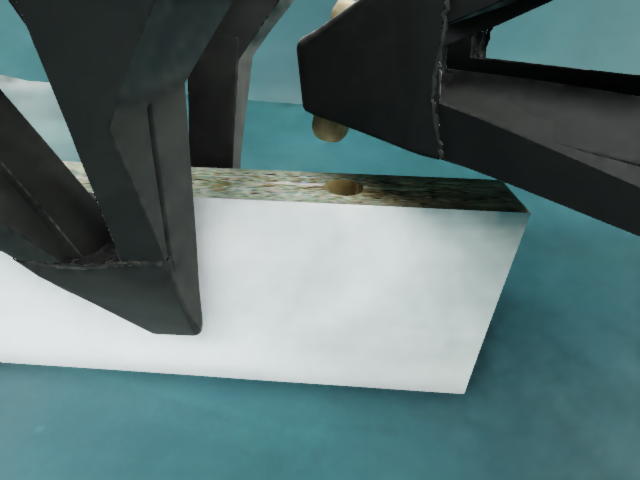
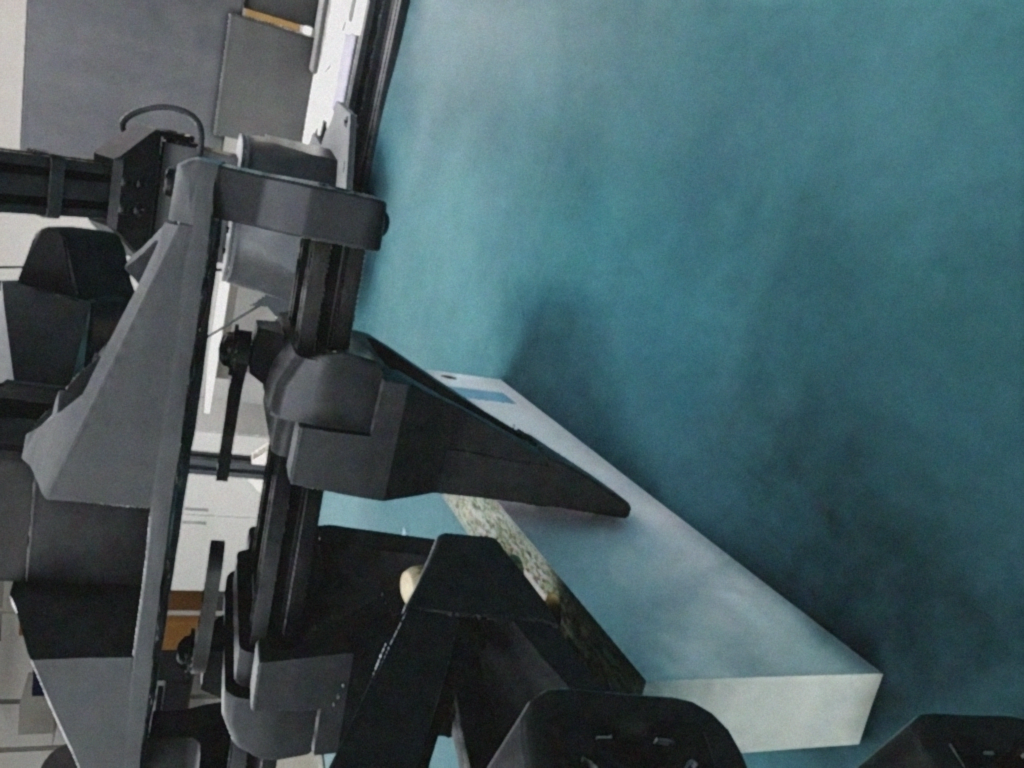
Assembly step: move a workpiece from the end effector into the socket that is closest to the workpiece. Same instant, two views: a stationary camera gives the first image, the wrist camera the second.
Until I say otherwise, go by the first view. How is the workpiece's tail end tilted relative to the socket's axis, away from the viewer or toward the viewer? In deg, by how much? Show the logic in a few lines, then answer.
Leading end at [328, 136]
10 mm back along its center line: [337, 89]
If it were straight, that would be at [329, 86]
The difference has a component of 0.9 px toward the viewer
At about 0.93 px/mm, that's 0.9 / 0.93 = 1.0 mm
Its tail end leans asin(1.0 / 10) = 6° that way, so its leading end points away from the viewer
So: Toward, 6°
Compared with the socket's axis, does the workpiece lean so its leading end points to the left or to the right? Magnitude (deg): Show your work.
Leading end at [328, 136]
10 mm back along its center line: [337, 89]
If it were straight, that would be at [329, 86]
The difference has a component of 8.4 px to the right
At about 5.05 px/mm, that's 8.4 / 5.05 = 1.7 mm
Its tail end leans asin(1.7 / 10) = 10° that way, so its leading end points to the left
So: Left, 10°
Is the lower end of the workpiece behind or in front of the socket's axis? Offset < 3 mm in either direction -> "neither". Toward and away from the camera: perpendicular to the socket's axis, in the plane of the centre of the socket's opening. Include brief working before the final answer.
The first view: leading end at [328, 136], socket at [343, 187]
The second view: leading end at [517, 569], socket at [552, 611]
Let g be the gap along the axis, d the offset away from the first view's camera, and s the offset to the right in the first view
s ≈ -3.7 mm
In the first view it looks 10.5 mm out along the axis: 0.91 g + 0.41 d + 0.01 s = 10.5
In the second view it looks -8.2 mm across the axis (down is positive): -0.87 d + 0.49 s = -8.2
Solving: g = 8.3 mm, d = 7.3 mm
So: Behind
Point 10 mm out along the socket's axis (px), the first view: [346, 139]
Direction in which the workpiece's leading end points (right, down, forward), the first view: [-0.18, 0.77, 0.61]
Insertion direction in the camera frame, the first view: [-0.02, 0.85, 0.53]
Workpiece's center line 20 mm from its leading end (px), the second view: [428, 584]
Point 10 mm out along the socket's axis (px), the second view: [508, 611]
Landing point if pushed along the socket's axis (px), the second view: [553, 571]
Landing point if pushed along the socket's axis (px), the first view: [327, 173]
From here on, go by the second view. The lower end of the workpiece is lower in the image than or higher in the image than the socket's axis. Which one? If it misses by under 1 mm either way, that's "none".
Higher
